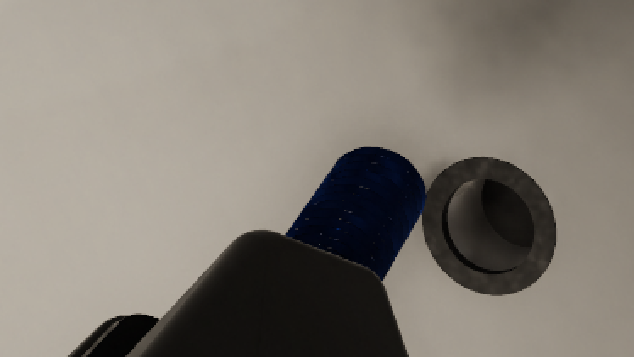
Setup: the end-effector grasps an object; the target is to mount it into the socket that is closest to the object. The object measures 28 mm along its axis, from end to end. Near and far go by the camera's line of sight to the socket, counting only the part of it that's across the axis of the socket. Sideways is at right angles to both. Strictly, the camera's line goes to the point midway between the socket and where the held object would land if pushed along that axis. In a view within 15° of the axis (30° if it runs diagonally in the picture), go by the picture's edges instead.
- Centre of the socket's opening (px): (487, 227)
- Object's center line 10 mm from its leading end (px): (339, 249)
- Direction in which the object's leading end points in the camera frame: [0.39, -0.48, 0.79]
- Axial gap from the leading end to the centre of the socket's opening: 12.9 mm
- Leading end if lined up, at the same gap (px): (425, 267)
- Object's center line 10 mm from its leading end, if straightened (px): (319, 218)
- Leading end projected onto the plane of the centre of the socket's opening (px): (444, 154)
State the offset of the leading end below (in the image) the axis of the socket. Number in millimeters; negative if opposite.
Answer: -7.5
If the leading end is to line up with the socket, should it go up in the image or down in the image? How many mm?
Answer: 7.5 mm down
